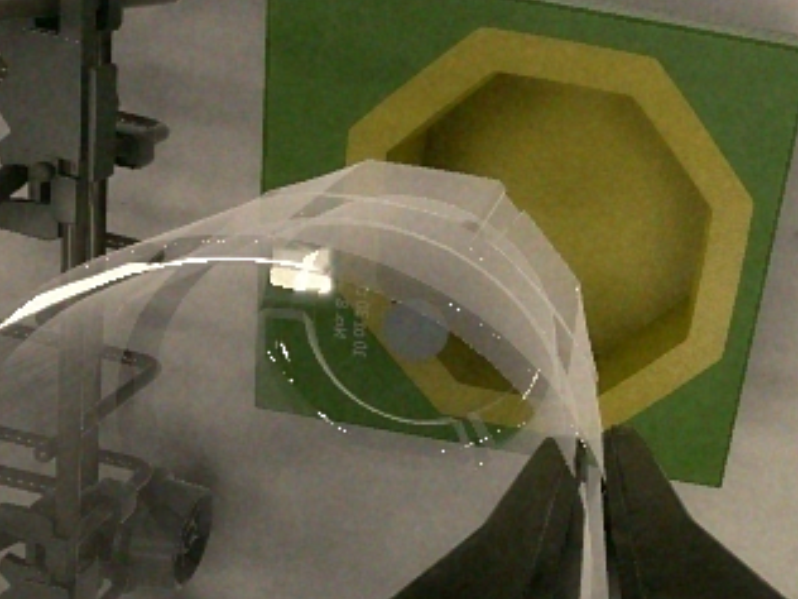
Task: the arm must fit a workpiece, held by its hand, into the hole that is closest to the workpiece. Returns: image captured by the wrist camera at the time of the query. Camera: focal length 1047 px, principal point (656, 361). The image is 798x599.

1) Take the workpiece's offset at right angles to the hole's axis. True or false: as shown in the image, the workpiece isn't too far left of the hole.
False
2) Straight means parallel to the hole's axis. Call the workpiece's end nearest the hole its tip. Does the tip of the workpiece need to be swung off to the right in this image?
Yes.
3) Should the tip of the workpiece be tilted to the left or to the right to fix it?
The tip should be tilted to the right.
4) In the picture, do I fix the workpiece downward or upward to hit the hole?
Fix it upward in the picture.
